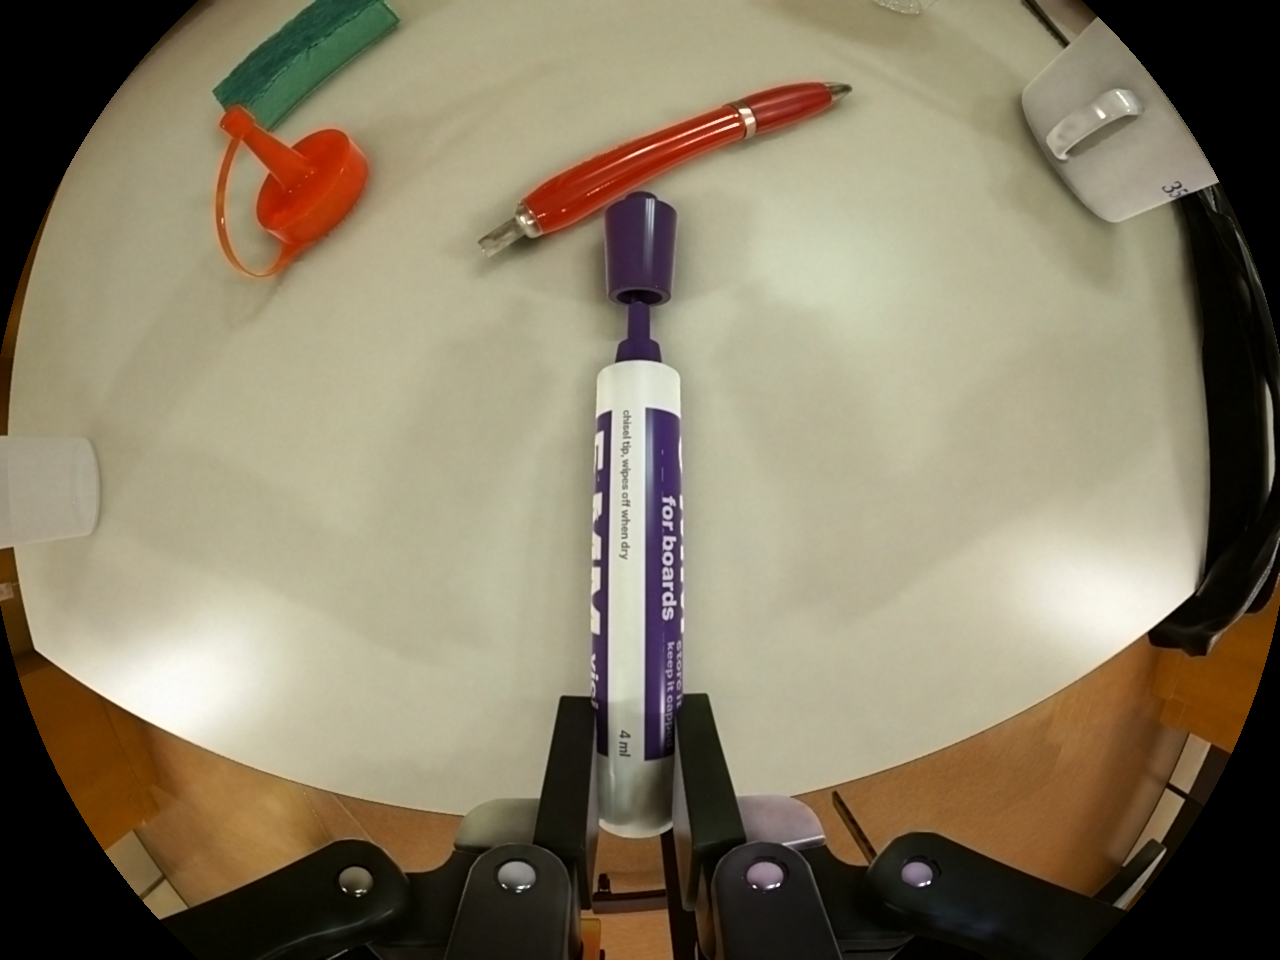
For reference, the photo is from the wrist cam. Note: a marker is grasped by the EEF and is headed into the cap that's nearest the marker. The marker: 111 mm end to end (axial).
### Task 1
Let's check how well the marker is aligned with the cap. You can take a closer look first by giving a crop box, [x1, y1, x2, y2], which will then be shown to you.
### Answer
[550, 230, 800, 480]
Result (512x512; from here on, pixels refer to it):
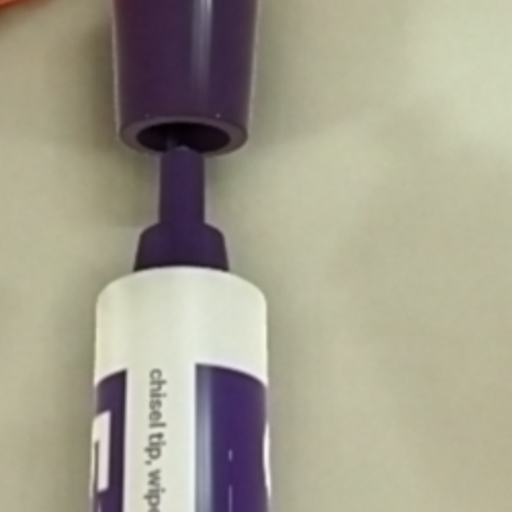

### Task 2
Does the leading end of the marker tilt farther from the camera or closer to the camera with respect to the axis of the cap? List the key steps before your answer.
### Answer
If it were straight, the marker would be seen about 70° from end-on
It's seen about 56° from end-on
Its rear end leans 70 - 56 = 14° closer to the camera, so its leading end points farther from the camera
Final answer: farther

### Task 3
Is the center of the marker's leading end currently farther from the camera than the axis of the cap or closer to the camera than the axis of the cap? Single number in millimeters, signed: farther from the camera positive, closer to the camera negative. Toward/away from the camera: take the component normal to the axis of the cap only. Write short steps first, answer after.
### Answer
Leading end at [182, 146], cap at [183, 138]
Gap along the axis ≈ 3.8 mm
Pushed straight in, it lands at [182, 114]
Its miss has a component of 24.2 px closer to the camera
Scale that way ≈ 3.13 px/mm
Offset = 24.2 / 3.13 = 7.7 mm
Final answer: -7.7
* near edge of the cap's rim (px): [183, 121]
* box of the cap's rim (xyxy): [135, 121, 230, 154]
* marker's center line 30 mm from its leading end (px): [180, 404]
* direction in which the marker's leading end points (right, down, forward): [0.00, -0.98, 0.19]
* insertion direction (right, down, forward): [0.02, -1.00, -0.04]
